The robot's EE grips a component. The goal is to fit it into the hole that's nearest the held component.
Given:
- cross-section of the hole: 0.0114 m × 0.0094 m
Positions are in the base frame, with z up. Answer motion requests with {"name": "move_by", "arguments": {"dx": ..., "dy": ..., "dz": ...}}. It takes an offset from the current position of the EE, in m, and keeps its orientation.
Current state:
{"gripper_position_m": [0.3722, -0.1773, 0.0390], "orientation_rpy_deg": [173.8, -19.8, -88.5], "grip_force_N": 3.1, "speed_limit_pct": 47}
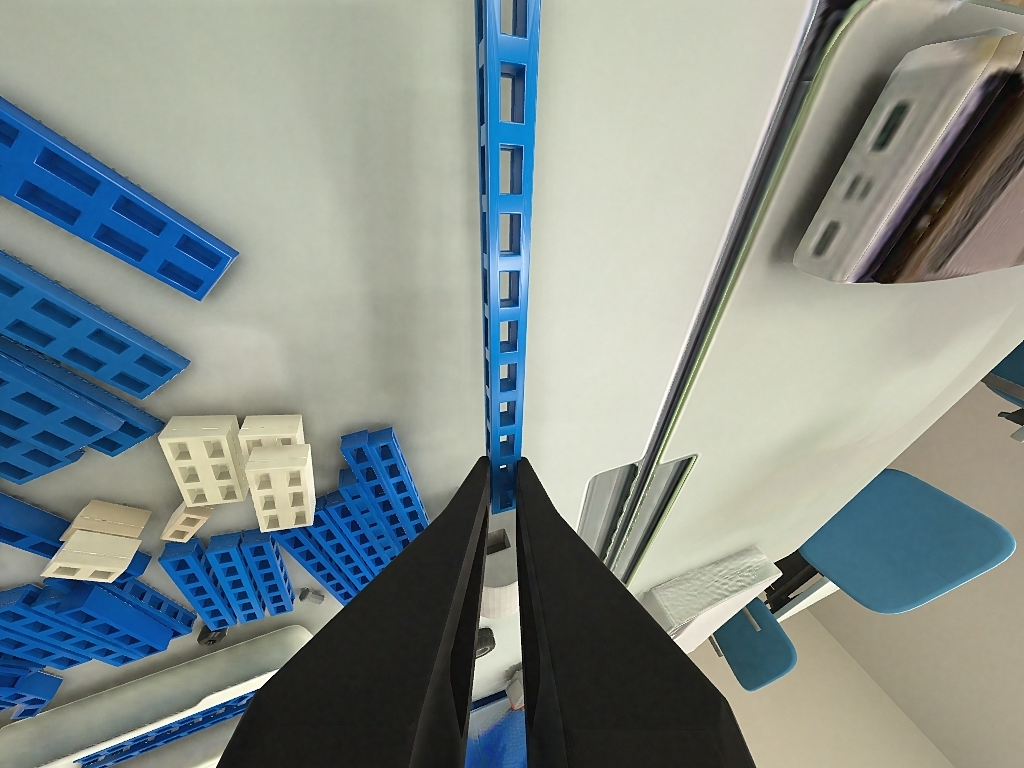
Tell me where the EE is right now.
[0.3722, -0.1773, 0.0390]
